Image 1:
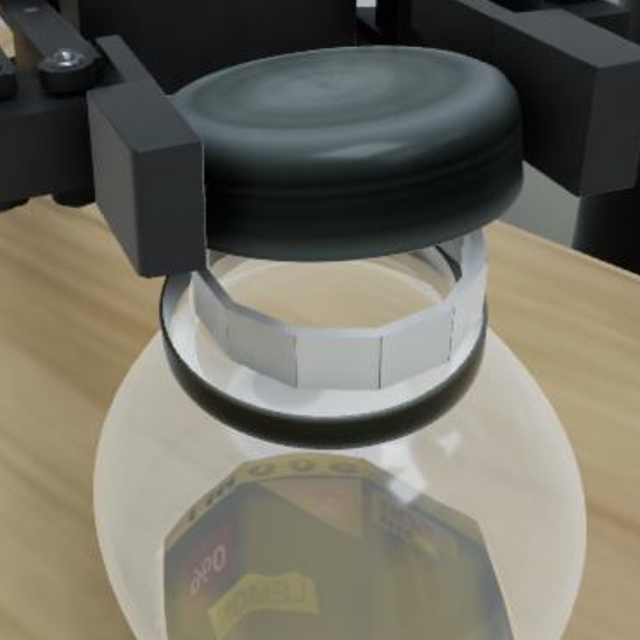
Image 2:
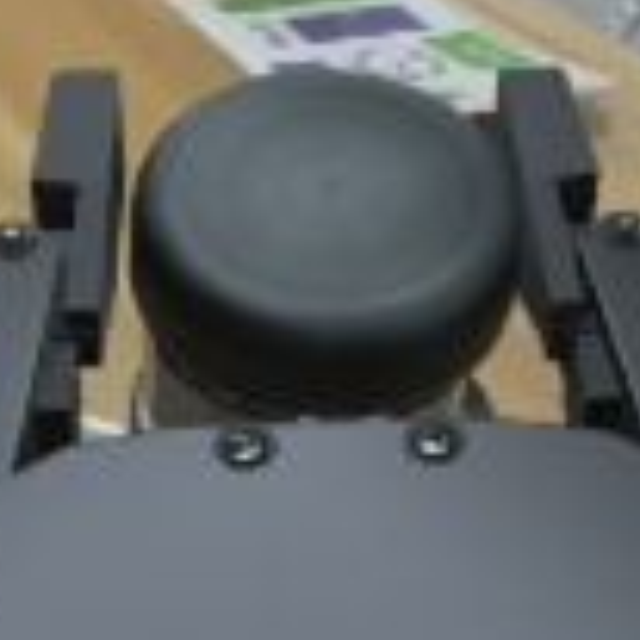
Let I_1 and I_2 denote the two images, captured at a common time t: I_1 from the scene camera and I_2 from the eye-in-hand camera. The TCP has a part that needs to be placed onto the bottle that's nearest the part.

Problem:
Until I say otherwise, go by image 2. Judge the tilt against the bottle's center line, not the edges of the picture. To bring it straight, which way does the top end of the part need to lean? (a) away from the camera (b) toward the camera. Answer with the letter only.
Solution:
a
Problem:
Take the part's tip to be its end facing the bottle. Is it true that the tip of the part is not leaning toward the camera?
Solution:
Yes
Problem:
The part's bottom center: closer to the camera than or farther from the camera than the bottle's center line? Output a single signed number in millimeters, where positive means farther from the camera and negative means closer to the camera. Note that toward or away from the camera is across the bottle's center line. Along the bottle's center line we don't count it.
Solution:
0.5
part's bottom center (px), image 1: (330,189)
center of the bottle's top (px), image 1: (331,237)
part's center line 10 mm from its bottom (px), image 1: (324,110)
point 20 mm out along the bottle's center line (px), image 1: (331,103)
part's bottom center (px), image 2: (322,268)
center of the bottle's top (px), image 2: (311,330)
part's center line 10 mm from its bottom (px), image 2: (329,206)
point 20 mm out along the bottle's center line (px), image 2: (332,174)
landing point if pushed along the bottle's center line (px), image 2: (313,328)
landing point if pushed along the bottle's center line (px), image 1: (330,240)
